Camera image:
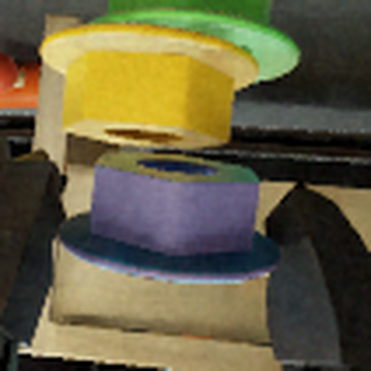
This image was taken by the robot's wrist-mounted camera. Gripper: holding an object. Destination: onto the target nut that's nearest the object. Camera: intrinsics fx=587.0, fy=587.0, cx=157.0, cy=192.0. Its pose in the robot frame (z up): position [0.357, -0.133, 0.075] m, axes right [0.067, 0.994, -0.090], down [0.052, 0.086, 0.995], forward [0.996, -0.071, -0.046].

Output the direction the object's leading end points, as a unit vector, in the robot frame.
[-0.24, 0.04, -0.97]
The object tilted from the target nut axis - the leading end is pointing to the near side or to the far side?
Near side
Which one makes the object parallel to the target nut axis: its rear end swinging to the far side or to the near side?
Near side
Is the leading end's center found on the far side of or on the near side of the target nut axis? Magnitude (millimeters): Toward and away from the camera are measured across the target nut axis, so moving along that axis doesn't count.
Unclear from this view: probably between 11.0 mm to the near side and 5.0 mm to the far side. I'd look again from closer, or from another side.
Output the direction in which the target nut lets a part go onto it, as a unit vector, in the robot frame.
[0.00, 0.00, -1.00]
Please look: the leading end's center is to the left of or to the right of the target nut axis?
Right
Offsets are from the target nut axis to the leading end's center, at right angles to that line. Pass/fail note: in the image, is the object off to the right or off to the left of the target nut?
Off to the right
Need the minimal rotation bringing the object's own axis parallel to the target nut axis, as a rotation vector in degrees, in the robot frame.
[-2, -14, 0]
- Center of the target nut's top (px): (143, 136)
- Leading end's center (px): (177, 165)
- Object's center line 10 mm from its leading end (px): (170, 228)
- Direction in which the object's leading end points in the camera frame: [0.11, -0.97, -0.20]
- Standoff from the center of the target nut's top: 4.4 mm
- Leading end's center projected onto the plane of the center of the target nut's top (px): (180, 137)
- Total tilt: 13.9°
